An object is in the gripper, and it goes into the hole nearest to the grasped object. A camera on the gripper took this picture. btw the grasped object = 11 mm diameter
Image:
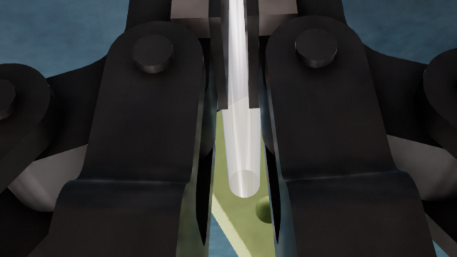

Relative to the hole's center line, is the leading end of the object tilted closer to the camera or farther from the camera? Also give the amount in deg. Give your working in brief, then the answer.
If it were straight, the object would be seen about 26° from end-on
It's seen about 26° from end-on
Its back end leans 26 - 26 = 0°
Final answer: 0°
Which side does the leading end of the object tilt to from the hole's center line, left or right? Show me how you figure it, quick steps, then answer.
Leading end at [244, 183]
50 mm back along its center line: [241, 106]
If it were straight, that would be at [231, 105]
The difference has a component of 9.9 px right
At about 3.56 px/mm, that's 9.9 / 3.56 = 2.8 mm
Its back end leans asin(2.8 / 50) = 3° that way, so its leading end points left
Final answer: Left
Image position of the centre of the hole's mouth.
[270, 209]
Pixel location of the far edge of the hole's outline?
[268, 195]
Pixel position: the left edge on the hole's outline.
[255, 211]
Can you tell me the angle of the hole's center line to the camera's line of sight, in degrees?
23°
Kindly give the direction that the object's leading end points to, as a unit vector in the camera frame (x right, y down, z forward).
[0.04, 0.52, 0.85]
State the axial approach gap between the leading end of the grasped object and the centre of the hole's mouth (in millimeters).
26.7 mm
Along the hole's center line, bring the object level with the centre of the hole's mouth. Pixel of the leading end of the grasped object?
[249, 212]
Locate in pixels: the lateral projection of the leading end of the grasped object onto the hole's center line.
[267, 180]
